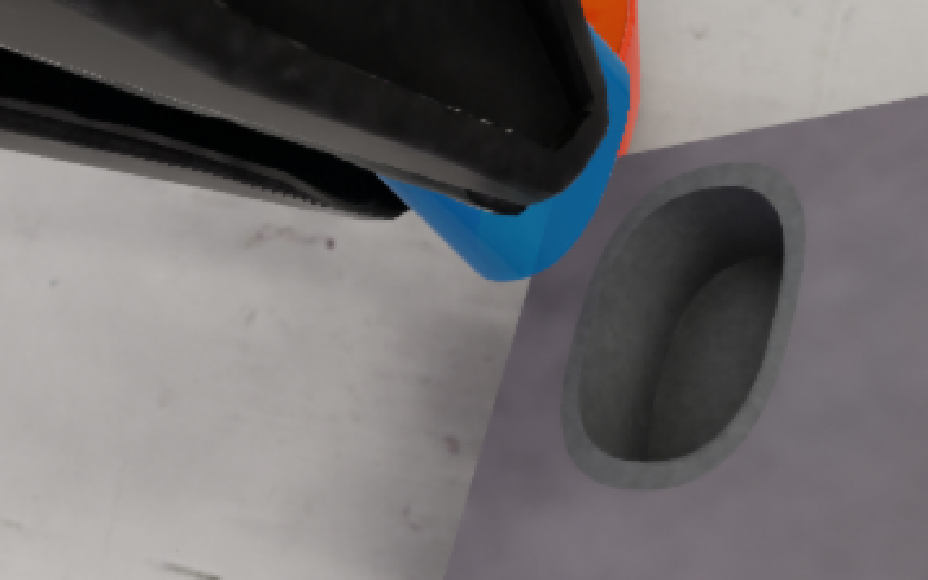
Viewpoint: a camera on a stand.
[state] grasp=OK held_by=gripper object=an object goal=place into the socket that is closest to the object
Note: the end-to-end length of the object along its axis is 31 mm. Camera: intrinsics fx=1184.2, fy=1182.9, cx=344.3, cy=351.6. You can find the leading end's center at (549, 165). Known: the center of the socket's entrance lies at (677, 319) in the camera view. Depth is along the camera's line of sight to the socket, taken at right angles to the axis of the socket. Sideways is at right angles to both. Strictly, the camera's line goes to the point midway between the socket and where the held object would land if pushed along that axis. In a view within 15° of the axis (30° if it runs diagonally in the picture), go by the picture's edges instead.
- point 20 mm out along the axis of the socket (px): (572, 221)
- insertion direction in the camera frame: [0.67, 0.45, 0.59]
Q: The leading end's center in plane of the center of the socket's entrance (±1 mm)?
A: no
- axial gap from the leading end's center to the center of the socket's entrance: 22 mm
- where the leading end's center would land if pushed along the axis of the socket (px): (662, 274)
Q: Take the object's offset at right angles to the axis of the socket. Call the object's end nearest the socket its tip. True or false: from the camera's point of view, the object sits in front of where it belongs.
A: False
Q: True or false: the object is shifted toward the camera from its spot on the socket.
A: False
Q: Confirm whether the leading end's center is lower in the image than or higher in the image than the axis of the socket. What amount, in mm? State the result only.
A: 2 mm higher
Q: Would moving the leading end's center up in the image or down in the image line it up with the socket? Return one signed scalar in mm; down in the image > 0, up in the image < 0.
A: 2
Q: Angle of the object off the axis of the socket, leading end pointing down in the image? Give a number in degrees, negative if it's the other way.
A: 2
